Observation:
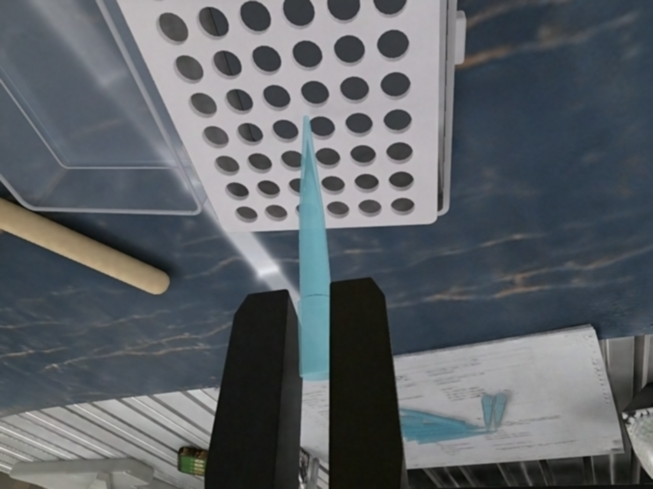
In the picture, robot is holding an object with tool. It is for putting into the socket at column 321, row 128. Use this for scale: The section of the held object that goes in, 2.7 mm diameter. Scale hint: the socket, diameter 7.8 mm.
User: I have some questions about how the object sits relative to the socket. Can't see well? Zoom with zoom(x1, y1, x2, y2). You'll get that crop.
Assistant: zoom(210, 80, 360, 230)
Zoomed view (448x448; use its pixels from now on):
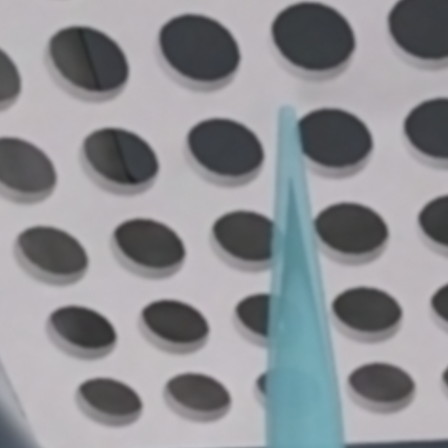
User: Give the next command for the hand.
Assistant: Swing the object's back end 12° left and 13° towards the camera, pivoting on its leading end. Shift the object 5 mm right and 4 mm away from the camera. Then slide it straight in.
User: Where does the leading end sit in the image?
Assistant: (287, 111)
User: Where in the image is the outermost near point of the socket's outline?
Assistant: (340, 110)
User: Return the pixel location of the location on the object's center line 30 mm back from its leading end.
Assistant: (302, 394)
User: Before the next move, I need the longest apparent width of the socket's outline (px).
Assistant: 82 px
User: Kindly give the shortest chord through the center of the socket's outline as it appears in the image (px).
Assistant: 69 px
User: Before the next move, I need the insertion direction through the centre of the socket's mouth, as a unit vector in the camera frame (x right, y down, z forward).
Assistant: [0.10, -0.74, 0.67]
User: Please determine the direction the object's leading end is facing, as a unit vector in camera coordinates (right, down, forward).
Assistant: [-0.06, -0.89, 0.45]
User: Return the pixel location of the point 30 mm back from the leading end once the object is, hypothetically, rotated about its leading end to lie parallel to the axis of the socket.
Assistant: (235, 328)
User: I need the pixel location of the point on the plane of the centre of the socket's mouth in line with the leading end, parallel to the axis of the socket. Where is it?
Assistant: (289, 99)
